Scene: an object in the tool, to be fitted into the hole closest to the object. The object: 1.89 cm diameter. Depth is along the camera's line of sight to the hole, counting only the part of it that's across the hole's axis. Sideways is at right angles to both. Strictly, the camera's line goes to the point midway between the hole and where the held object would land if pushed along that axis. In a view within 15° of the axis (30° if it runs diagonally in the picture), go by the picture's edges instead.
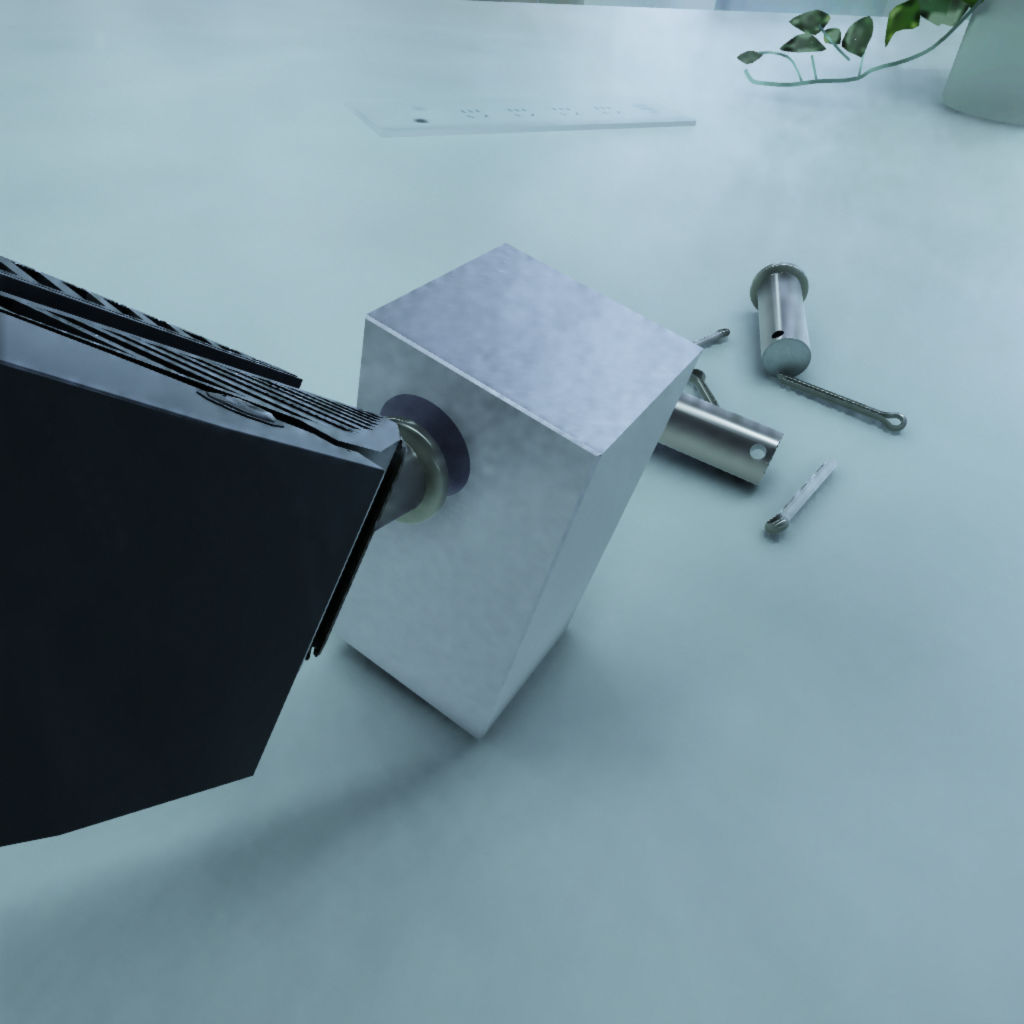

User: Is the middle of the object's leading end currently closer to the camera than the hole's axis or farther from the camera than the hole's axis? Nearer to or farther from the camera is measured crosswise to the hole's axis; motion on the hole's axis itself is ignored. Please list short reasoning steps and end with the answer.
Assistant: Leading end at (405, 468), hole at (423, 446)
Gap along the axis ≈ 4.8 mm
Pushed straight in, it lands at (422, 454)
Its miss has a component of 5.2 px farther from the camera
Scale that way ≈ 3.7 px/mm
Offset = 5.2 / 3.7 = 1.4 mm
Final answer: farther
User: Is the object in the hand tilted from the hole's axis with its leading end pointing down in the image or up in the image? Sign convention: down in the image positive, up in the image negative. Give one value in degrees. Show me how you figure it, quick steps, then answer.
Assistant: Leading end at (405, 468)
10 mm back along its center line: (366, 487)
If it were straight, that would be at (366, 497)
The difference has a component of 8.2 px up in the image
At about 6.3 px/mm, that's 8.2 / 6.3 = 1.3 mm
Its tail end leans asin(1.3 / 10) = 7° that way, so its leading end points down in the image
Final answer: 7
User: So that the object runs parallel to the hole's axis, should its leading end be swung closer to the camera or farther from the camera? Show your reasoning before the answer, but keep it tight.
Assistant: Leading end at (405, 468)
10 mm back along its center line: (366, 487)
If it were straight, that would be at (366, 497)
The difference has a component of 4.9 px closer to the camera
At about 3.58 px/mm, that's 4.9 / 3.58 = 1.4 mm
Its tail end leans asin(1.4 / 10) = 8° that way, so its leading end points farther from the camera
Final answer: closer
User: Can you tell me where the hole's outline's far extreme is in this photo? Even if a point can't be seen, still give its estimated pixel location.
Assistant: (395, 468)
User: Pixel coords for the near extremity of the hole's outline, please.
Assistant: (454, 423)
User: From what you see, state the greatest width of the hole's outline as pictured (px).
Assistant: 115 px
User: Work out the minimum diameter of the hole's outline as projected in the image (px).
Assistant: 74 px
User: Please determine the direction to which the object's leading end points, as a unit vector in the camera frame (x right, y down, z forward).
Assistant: [0.52, -0.36, 0.78]
